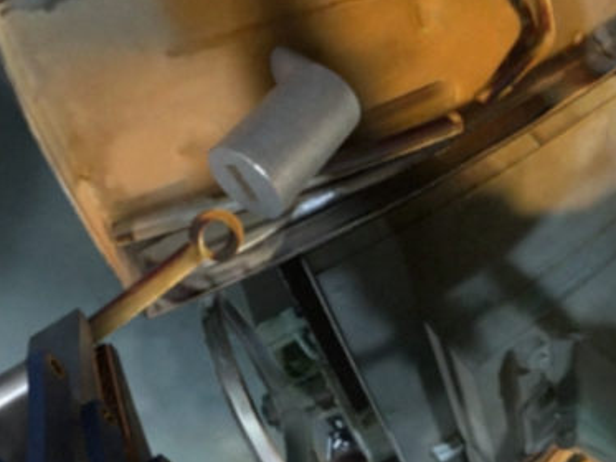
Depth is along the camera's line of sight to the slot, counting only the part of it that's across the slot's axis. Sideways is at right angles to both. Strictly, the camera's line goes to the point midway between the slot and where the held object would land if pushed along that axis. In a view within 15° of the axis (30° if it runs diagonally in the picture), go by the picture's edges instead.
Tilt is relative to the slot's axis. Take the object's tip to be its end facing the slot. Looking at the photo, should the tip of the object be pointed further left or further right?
It should be pointed further left.
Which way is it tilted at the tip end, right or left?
right
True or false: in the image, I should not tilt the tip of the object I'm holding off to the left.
False
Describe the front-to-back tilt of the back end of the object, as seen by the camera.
Leaning away from the camera
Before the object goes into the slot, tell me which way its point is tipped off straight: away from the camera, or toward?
Toward
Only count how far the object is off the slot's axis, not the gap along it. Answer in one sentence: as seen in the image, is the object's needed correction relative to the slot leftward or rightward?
Its needed correction is leftward.
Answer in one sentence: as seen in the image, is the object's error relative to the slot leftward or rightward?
Its error is rightward.
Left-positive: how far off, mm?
-6.5 mm
